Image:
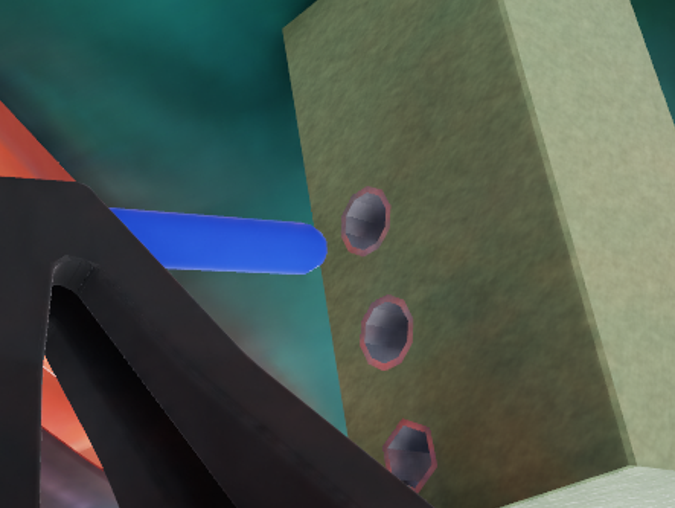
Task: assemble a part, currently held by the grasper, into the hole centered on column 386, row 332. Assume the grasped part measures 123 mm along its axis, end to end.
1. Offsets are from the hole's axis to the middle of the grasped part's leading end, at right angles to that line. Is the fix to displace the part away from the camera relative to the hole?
No
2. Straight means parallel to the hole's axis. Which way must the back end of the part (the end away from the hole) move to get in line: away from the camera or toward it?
Toward it
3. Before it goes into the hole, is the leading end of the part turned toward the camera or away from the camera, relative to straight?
toward
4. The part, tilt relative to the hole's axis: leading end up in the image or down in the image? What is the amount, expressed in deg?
8 deg up
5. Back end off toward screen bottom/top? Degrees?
Toward screen bottom, 8°
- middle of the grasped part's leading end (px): [315, 249]
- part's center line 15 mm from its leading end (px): [233, 244]
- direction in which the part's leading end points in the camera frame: [0.82, 0.10, 0.56]
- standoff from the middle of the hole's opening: 12.5 mm
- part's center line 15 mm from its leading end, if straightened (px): [239, 230]
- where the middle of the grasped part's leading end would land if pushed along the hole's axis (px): [374, 263]
